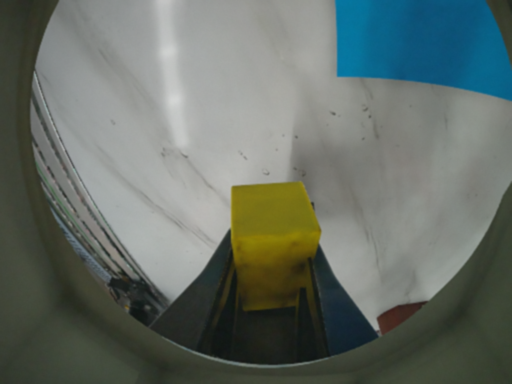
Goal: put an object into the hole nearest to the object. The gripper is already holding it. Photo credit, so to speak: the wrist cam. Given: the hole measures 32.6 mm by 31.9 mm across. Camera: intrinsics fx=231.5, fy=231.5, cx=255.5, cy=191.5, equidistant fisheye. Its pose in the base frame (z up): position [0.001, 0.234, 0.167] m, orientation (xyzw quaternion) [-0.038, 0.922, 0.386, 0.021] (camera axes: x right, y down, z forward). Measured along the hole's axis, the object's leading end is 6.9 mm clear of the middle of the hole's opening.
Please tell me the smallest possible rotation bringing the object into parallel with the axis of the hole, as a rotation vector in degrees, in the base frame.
[-7, -1, -1]

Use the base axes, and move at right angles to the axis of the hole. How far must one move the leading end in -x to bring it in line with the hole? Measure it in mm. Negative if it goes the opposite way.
4.4

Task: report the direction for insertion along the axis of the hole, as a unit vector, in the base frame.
[-0.07, 1.00, 0.00]

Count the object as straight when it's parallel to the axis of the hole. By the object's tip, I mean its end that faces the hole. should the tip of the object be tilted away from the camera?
yes

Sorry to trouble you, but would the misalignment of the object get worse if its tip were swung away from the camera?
No

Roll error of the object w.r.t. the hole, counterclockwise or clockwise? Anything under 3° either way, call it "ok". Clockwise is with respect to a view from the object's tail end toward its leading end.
counterclockwise

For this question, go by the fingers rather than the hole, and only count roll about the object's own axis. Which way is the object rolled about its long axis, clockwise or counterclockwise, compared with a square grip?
counterclockwise

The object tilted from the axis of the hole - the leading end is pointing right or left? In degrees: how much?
right, 1°

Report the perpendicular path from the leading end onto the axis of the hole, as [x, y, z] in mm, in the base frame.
[-4.4, -0.3, -0.2]

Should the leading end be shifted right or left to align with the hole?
right

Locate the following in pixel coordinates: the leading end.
(268, 285)

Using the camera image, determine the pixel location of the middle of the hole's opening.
(276, 289)

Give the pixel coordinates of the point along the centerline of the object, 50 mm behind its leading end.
(271, 220)

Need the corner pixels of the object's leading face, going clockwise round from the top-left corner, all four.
(240, 265), (291, 261), (300, 305), (242, 311)

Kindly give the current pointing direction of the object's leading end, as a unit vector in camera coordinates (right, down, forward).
[0.02, 0.79, 0.61]

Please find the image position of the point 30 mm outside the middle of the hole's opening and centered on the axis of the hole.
(279, 266)

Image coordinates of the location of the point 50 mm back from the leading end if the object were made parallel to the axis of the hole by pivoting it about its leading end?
(272, 234)

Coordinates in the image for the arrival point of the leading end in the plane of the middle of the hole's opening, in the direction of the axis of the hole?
(268, 289)
